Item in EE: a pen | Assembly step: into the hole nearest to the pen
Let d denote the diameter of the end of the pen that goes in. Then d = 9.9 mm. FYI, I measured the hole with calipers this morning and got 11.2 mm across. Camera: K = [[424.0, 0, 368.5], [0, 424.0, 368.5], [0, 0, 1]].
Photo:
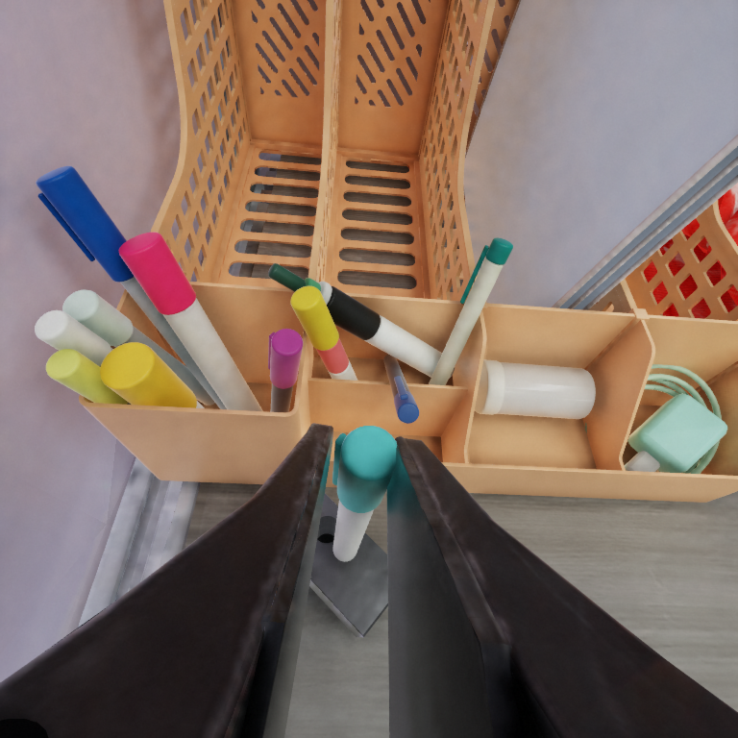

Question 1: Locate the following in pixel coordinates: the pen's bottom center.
x=345, y=549
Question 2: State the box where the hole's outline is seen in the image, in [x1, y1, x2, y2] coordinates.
[313, 515, 340, 543]
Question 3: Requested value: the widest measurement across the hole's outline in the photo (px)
28
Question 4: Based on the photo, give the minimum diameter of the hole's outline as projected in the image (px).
26
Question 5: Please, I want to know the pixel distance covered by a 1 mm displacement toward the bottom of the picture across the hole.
2.4
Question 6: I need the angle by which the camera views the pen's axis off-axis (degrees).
10
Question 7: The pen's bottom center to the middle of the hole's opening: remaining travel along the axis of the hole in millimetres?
Can't tell exactly from nearly end-on: roughly 0 to 11 mm. A side view would settle it.
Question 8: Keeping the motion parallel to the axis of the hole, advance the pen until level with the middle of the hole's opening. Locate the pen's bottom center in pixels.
x=344, y=551
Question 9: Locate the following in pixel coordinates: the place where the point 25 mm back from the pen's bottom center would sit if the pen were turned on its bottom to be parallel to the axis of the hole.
x=348, y=537
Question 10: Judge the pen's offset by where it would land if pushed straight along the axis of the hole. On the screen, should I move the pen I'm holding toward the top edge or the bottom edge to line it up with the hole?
top
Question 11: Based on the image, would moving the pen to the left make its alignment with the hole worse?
No
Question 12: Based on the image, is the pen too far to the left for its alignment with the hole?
No
